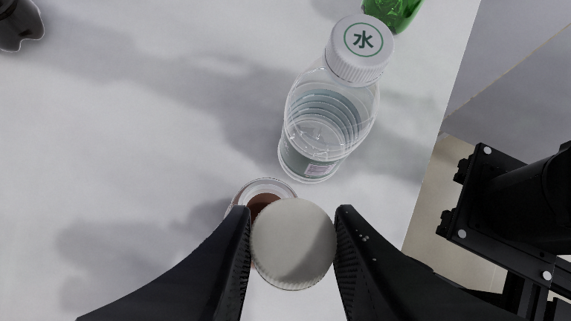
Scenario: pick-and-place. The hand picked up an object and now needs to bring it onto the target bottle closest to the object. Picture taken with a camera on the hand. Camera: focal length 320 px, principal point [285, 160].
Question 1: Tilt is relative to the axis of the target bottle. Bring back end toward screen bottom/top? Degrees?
Toward screen bottom, 13°
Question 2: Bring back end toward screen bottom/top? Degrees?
Toward screen bottom, 13°
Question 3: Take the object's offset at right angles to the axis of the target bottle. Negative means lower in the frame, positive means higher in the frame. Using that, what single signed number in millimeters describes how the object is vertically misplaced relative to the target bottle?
-17 mm
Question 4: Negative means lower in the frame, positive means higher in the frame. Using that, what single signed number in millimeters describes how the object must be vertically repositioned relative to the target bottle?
+17 mm
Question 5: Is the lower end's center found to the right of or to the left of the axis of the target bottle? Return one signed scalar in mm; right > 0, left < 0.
10
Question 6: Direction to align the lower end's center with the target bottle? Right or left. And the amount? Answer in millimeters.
left, 10 mm
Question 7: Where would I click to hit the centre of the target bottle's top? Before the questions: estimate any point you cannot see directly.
[267, 208]
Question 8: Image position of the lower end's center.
[291, 248]
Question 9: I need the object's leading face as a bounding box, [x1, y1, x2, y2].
[251, 210, 332, 292]
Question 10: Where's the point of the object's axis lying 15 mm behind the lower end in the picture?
[293, 237]
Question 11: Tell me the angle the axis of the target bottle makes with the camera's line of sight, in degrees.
9°
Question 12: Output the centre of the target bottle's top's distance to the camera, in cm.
13.8 cm
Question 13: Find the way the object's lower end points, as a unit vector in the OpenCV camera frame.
[-0.01, 0.50, 0.87]
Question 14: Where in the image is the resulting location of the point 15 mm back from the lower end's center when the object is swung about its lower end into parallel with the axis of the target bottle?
[296, 247]
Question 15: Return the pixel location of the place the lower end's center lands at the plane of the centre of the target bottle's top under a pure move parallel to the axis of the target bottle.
[290, 249]
